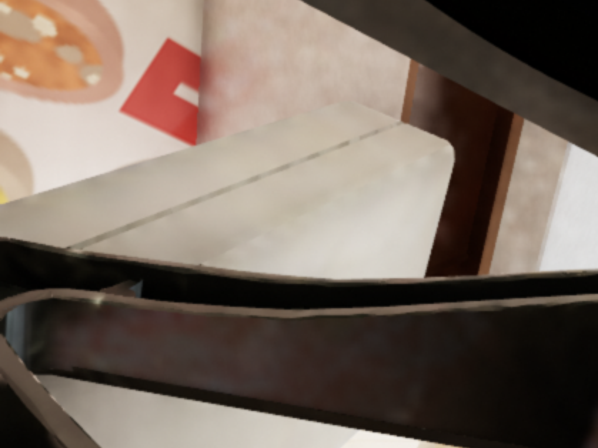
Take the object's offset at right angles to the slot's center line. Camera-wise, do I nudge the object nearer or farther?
nearer
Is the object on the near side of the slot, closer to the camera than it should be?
No
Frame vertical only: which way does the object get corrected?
Toward the top
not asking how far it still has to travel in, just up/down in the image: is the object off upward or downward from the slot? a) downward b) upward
a
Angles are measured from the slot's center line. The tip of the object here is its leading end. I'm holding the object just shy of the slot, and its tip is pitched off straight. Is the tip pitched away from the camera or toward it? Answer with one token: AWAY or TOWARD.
AWAY
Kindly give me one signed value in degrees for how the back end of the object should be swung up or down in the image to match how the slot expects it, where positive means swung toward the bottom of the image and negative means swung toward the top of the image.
-6°
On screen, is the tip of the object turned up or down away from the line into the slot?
up
